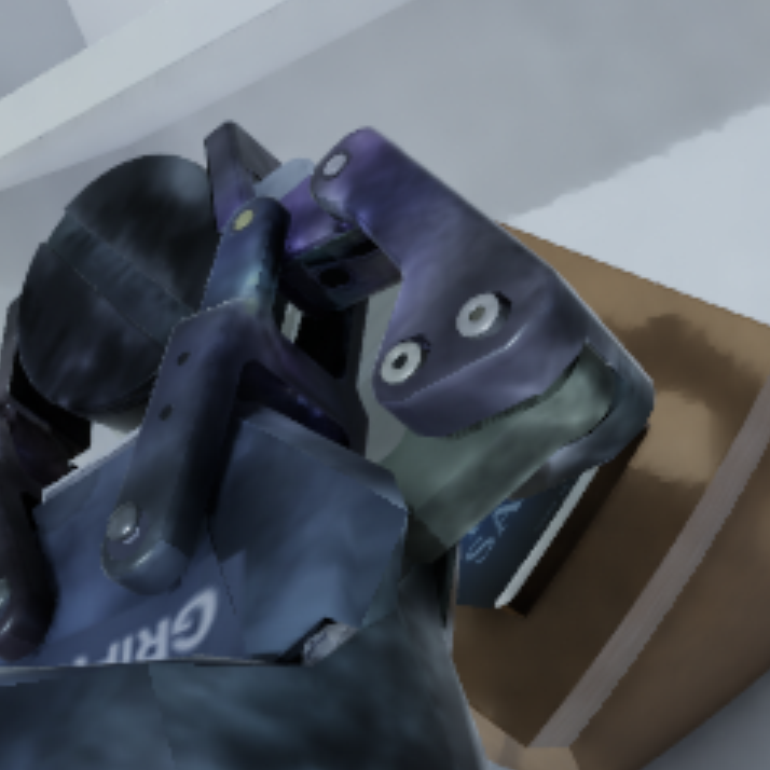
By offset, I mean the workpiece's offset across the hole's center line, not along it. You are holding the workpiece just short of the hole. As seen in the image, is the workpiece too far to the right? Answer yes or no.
No
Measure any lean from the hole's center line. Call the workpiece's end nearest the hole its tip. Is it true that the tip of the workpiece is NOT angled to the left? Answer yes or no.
yes
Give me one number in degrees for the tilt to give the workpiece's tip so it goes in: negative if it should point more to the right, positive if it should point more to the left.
+3°
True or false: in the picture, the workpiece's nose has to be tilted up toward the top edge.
False
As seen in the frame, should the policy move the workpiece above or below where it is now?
Below
